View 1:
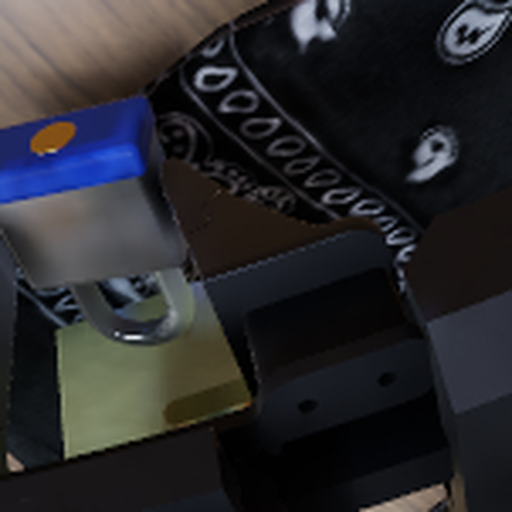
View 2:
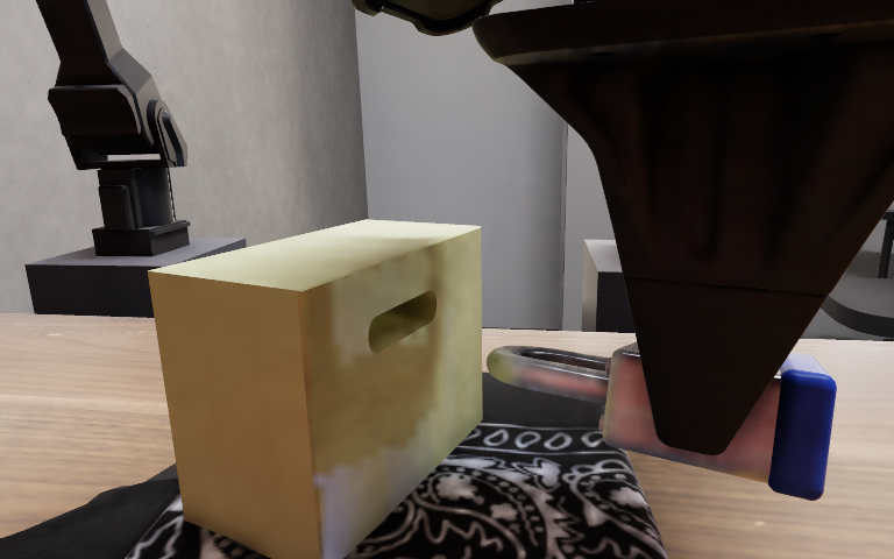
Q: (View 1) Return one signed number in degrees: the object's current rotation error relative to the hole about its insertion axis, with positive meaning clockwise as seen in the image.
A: 14

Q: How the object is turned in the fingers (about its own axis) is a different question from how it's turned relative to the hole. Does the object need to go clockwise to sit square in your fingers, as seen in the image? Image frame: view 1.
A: No

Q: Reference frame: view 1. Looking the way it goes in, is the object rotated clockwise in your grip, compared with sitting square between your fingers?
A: Yes

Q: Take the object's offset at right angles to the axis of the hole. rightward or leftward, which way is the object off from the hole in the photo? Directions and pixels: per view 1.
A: leftward

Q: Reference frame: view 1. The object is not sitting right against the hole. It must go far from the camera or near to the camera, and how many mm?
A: Near to the camera, by 12.4 mm.

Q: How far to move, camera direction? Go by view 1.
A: 12.4 mm toward the camera.

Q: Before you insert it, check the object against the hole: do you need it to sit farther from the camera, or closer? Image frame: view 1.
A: Closer
